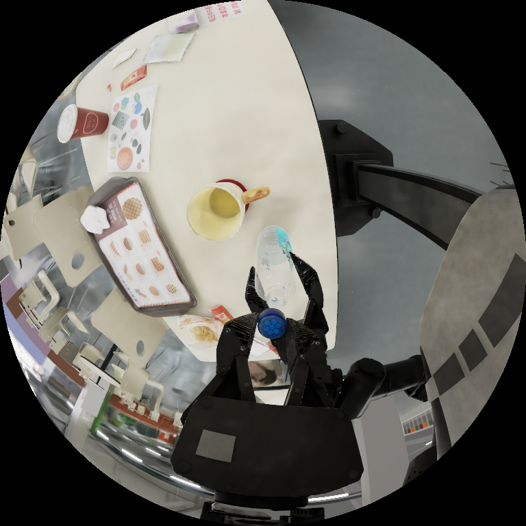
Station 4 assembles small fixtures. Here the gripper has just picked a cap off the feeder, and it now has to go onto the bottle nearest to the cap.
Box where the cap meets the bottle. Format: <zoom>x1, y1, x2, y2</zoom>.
<zoom>220, 260, 320, 360</zoom>
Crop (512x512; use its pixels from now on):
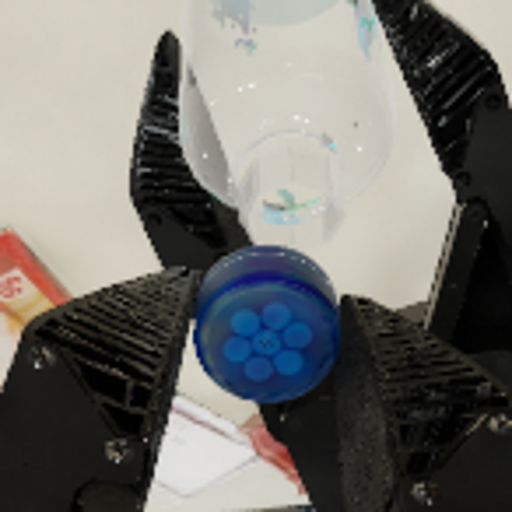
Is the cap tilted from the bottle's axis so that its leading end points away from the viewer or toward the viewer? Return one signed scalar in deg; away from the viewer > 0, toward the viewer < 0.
25
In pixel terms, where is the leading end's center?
(266, 309)
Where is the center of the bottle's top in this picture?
(292, 219)
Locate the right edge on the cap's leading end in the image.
(338, 306)
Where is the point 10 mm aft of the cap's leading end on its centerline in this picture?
(266, 329)
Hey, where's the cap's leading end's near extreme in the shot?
(263, 243)
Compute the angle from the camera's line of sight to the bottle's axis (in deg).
44
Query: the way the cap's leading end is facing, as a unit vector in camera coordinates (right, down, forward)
[0.04, -0.11, 0.99]
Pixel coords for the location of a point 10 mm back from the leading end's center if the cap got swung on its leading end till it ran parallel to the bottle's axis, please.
(267, 344)
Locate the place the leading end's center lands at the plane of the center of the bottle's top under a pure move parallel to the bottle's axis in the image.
(264, 218)
